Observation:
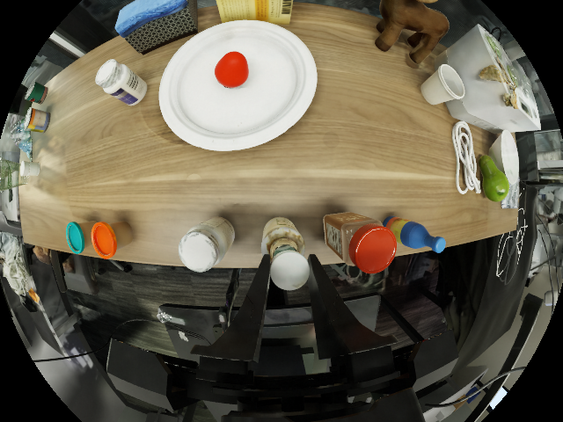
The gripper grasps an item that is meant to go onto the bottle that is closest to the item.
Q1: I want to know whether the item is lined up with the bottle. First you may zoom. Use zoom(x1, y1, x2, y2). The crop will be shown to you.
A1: zoom(240, 220, 340, 320)
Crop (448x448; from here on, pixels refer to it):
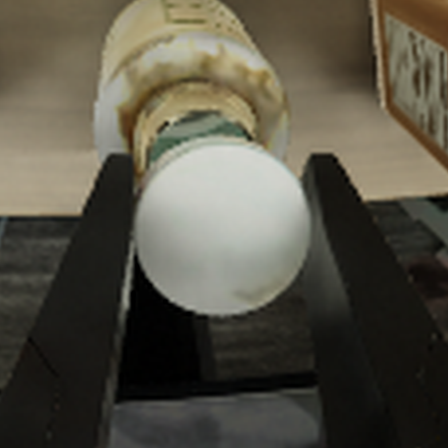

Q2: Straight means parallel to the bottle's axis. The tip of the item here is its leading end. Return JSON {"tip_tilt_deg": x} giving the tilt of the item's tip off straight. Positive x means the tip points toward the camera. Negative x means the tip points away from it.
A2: {"tip_tilt_deg": -14.3}

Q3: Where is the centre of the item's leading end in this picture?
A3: (216, 220)

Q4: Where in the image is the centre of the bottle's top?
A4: (201, 163)

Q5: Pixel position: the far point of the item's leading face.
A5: (237, 301)

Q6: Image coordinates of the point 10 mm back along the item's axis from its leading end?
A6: (222, 230)

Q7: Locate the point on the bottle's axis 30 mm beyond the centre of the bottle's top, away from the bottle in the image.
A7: (215, 225)

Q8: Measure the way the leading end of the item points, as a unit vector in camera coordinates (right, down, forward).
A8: [-0.06, 0.15, 0.99]

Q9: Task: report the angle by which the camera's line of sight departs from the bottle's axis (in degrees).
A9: 19.6

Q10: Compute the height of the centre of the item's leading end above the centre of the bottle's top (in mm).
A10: 28.0

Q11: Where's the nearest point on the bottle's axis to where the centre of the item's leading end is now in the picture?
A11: (214, 220)

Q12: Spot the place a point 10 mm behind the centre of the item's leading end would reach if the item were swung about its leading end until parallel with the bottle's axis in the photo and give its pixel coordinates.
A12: (222, 246)

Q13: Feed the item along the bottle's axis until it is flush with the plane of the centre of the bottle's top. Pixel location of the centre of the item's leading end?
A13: (203, 163)
